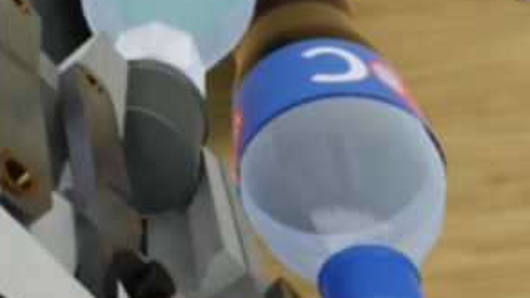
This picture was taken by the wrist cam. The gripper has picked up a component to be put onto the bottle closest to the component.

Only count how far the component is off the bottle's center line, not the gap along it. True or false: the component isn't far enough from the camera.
False

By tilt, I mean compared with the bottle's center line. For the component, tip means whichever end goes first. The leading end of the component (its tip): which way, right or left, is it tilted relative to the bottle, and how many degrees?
Right, 4.0°

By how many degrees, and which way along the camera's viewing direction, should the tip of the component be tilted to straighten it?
2.9° toward the camera
